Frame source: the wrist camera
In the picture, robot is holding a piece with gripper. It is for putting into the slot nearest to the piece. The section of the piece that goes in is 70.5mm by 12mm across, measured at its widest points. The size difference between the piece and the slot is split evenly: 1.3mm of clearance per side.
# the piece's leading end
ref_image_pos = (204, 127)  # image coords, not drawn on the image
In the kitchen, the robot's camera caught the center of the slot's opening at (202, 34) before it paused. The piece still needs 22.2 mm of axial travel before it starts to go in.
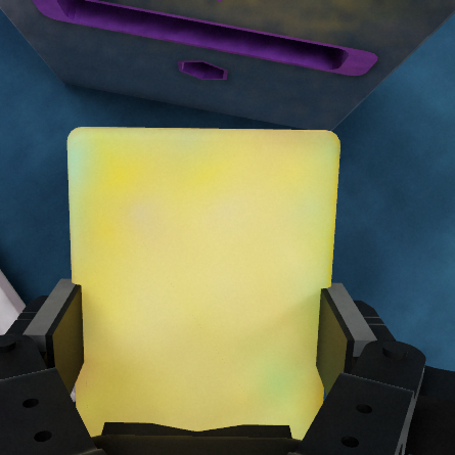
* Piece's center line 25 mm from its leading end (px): (202, 222)
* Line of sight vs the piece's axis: 89°
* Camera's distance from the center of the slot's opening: 15.0 cm
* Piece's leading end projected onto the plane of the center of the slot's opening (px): (220, 44)
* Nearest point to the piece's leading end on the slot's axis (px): (186, 120)

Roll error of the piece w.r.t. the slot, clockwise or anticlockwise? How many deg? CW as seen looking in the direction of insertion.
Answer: 1° clockwise

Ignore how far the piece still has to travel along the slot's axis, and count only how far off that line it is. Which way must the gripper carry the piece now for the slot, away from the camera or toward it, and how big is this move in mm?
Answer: Toward the camera, 3.5 mm.

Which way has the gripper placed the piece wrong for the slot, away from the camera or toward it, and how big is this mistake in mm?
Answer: Away from the camera, 3.5 mm.

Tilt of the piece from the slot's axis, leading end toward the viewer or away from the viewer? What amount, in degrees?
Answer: 12° toward

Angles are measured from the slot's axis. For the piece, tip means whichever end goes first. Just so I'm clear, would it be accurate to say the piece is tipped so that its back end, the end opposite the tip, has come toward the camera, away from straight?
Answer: No

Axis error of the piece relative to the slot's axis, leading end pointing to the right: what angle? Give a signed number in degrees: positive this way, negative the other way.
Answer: -10

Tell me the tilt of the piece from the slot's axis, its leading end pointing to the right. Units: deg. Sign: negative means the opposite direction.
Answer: -10
